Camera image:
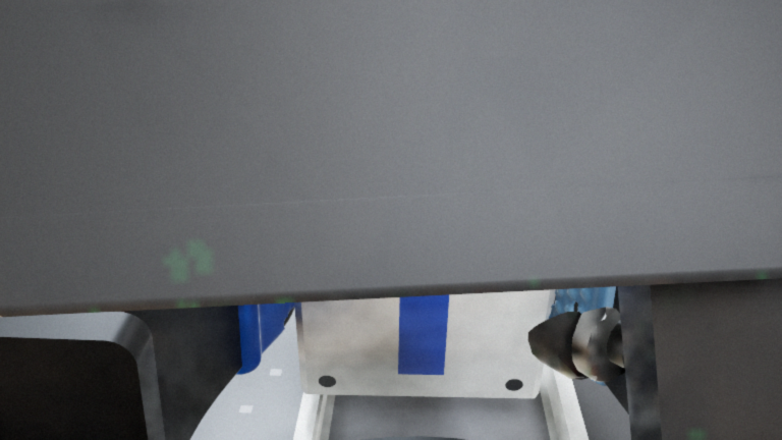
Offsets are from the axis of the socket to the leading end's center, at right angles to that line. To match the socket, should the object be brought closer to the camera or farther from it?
Closer
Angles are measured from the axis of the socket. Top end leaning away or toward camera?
toward
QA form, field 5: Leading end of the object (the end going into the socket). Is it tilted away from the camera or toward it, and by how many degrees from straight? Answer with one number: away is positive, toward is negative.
15°
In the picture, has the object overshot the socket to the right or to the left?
It has overshot to the left.
